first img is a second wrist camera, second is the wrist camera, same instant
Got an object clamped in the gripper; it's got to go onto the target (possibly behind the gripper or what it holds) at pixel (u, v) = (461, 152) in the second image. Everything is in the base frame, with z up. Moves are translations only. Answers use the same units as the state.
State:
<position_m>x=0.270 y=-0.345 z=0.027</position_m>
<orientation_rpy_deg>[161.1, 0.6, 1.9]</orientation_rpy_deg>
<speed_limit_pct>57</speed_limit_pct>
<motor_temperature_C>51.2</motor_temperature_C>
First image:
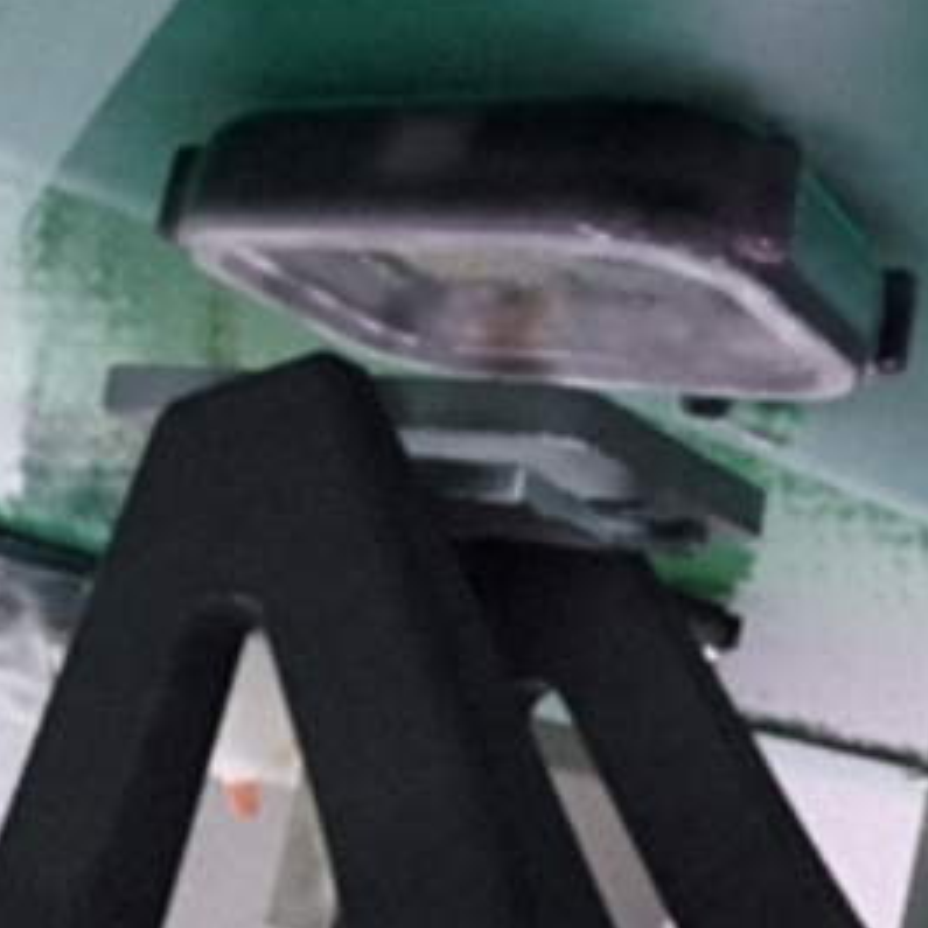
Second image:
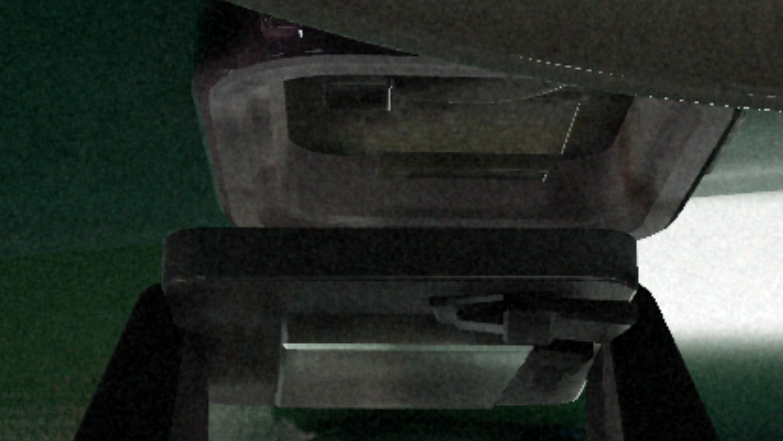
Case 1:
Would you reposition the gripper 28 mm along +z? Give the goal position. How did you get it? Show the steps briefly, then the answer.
Now at x=0.270 y=-0.345 z=0.027
Move by x=0.000 y=0.000 z=0.028
x: 0.270 + 0.000 = 0.270
y: -0.345 + 0.000 = -0.345
z: 0.027 + 0.028 = 0.055
=> x=0.270 y=-0.345 z=0.055

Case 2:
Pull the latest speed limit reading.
57%

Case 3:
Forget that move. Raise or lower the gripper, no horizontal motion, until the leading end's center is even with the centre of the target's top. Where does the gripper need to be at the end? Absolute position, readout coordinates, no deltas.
x=0.270 y=-0.345 z=0.016
